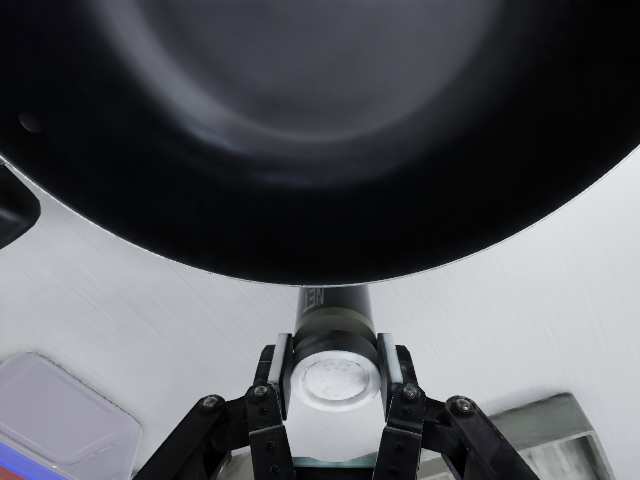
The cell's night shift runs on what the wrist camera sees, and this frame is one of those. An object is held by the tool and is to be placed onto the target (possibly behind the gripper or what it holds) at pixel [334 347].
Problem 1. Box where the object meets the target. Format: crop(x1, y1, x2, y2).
crop(270, 280, 410, 420)
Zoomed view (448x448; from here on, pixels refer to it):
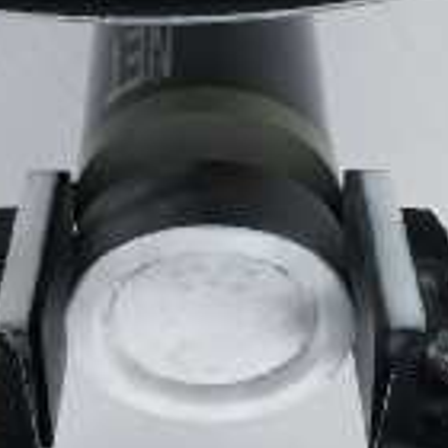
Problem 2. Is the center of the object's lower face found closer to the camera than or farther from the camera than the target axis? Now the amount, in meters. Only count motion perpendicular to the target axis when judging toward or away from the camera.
0.003 m farther
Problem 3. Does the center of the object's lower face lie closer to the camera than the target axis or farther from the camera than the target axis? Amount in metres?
0.003 m farther
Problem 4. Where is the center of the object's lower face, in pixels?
(207, 259)
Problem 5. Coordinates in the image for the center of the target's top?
(207, 214)
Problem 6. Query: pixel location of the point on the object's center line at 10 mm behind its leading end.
(209, 315)
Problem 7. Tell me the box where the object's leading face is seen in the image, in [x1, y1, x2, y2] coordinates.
[69, 160, 345, 348]
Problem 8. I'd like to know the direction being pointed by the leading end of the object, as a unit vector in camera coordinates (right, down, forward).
[0.01, -0.54, 0.84]
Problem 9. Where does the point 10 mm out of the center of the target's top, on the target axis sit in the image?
(207, 265)
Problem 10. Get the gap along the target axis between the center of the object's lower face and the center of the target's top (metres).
0.006
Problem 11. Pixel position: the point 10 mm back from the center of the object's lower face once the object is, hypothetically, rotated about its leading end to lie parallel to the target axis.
(208, 314)
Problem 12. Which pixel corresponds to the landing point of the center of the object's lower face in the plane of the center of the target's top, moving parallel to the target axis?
(207, 229)
